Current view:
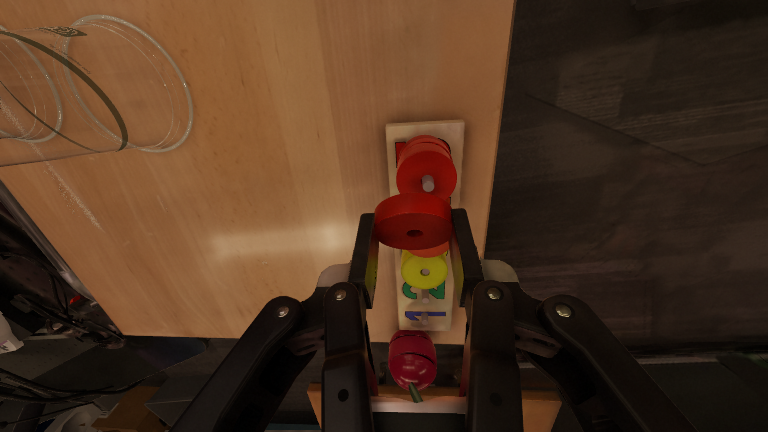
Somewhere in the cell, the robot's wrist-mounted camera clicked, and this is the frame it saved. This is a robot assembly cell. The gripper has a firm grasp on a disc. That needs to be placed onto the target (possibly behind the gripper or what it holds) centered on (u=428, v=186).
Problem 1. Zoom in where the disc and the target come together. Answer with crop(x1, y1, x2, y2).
crop(350, 140, 480, 270)
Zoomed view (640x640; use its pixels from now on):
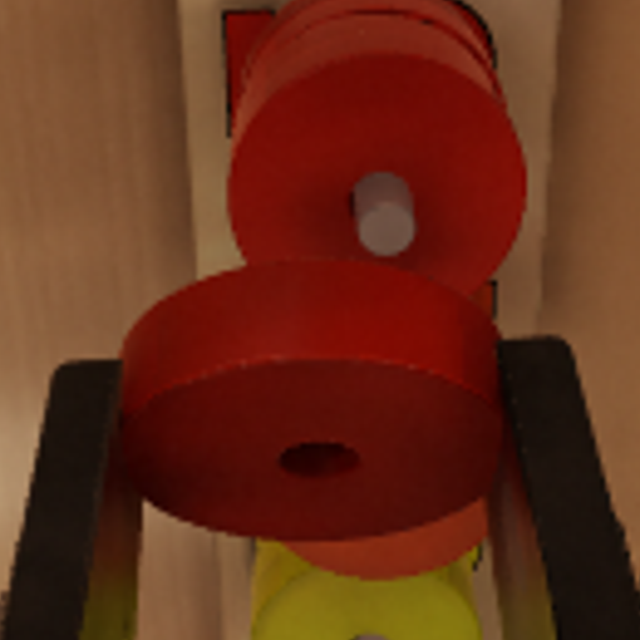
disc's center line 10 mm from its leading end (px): [311, 460]

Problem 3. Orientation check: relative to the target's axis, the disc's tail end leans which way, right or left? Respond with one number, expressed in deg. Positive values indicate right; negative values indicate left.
-2
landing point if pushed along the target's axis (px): [307, 230]
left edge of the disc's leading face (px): [121, 378]
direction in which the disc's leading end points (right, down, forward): [0.03, -0.86, 0.51]
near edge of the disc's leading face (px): [289, 256]

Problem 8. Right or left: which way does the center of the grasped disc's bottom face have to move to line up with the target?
right

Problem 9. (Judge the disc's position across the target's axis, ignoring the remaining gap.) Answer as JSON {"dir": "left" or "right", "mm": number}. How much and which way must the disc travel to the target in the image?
{"dir": "right", "mm": 9.3}
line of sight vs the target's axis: 23 degrees
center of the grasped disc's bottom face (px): [309, 368]
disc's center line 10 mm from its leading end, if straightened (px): [310, 421]

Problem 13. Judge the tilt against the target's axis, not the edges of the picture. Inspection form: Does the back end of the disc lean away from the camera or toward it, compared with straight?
The back end leans 30° away from the camera.
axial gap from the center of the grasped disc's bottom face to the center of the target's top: 33.8 mm
